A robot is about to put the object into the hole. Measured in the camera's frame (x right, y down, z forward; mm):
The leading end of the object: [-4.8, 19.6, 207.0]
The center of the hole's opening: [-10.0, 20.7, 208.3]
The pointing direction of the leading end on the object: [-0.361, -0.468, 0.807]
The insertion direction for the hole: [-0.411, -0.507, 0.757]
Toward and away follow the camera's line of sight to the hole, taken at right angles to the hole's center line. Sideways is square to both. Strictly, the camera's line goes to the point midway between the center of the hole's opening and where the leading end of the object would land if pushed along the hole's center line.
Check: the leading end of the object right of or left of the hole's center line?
Right
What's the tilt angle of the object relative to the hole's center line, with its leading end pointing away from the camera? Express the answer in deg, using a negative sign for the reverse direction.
+4
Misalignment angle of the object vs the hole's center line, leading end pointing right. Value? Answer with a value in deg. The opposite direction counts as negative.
+1
